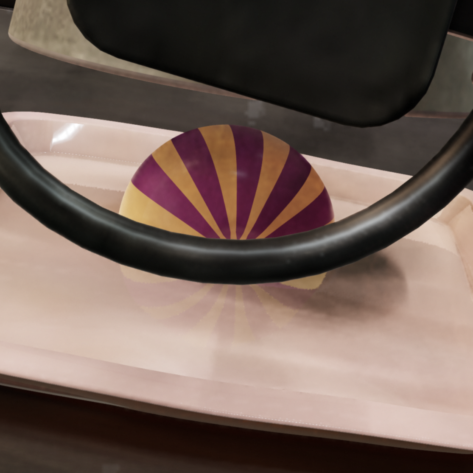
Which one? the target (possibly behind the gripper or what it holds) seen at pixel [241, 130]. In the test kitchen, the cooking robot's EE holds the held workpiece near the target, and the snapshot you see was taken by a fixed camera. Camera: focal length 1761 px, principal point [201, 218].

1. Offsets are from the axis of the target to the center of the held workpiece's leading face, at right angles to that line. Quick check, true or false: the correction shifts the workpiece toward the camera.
False
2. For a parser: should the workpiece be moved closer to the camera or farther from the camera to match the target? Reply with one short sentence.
It should be moved farther from the camera.
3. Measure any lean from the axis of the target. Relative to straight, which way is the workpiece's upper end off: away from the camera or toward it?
Its upper end is off away from the camera.
